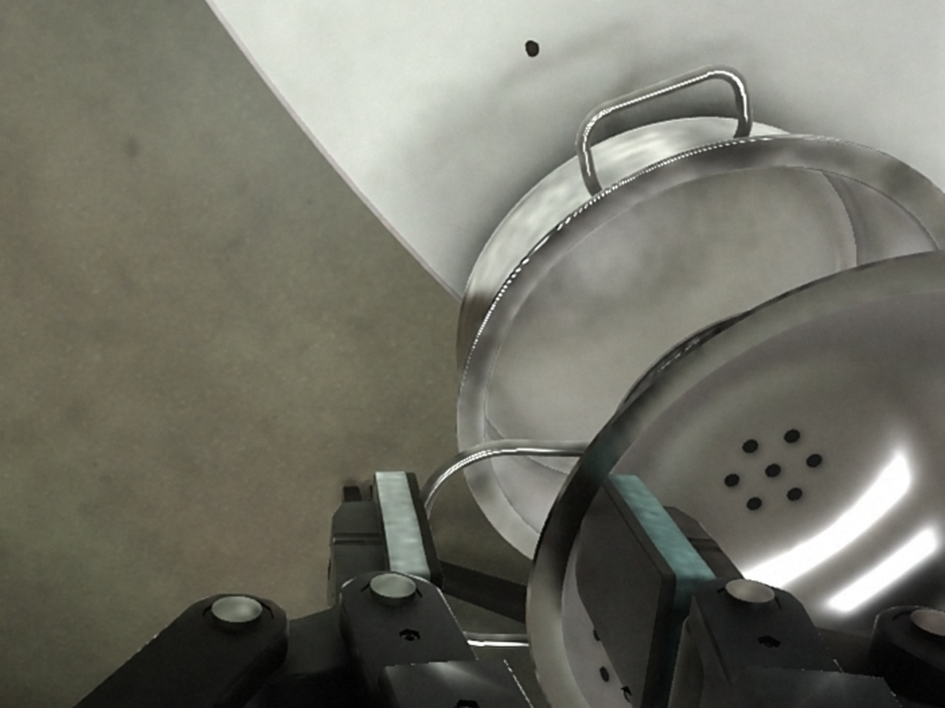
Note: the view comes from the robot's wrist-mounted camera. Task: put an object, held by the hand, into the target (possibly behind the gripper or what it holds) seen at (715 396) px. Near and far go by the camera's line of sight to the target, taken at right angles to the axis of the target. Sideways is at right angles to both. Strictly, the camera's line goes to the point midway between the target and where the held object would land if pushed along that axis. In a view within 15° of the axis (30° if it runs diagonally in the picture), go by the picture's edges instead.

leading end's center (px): (756, 451)
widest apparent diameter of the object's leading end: 337 px
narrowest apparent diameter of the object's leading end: 255 px
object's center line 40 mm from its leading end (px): (869, 578)
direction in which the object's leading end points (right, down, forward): [0.00, -0.49, 0.87]
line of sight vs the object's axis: 37°
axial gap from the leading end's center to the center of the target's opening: 17.9 mm
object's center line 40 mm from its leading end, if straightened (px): (867, 595)
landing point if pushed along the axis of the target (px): (718, 402)
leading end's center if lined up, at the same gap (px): (752, 445)

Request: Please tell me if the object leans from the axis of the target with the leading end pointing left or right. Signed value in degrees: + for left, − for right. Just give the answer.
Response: 2

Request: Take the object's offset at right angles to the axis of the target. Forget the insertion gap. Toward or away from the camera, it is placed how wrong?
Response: Too far away from the camera

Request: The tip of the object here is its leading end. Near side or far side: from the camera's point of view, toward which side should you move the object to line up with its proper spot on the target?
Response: Near side

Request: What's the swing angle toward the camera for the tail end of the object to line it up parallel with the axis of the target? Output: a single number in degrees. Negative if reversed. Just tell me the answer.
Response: -4

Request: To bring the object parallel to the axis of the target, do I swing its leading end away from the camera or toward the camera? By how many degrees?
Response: toward, 4°
